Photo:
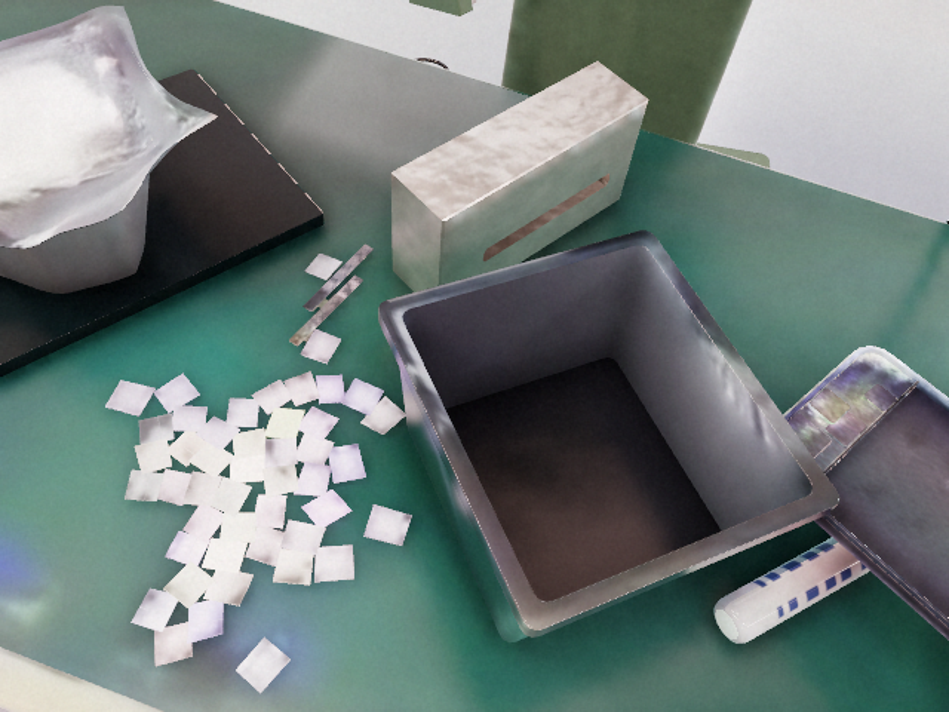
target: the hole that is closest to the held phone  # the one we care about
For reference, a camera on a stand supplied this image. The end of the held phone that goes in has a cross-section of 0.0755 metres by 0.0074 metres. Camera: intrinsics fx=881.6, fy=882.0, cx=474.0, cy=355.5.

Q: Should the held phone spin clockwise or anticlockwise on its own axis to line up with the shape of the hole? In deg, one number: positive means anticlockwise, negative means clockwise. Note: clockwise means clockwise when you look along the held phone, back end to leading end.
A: -0.6
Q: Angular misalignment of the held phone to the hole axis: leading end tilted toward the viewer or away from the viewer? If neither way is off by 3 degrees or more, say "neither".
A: neither
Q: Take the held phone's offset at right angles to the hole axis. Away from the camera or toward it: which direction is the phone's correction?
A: Away from the camera.
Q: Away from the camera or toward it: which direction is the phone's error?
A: Toward the camera.
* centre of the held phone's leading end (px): [807, 394]
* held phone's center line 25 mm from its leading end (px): [863, 440]
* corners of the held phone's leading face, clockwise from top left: [754, 440], [863, 341], [855, 352], [747, 450]
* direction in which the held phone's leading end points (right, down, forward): [-0.66, -0.64, 0.39]
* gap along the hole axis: 132.4 mm
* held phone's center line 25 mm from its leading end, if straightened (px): [862, 441]
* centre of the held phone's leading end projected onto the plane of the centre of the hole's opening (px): [560, 184]
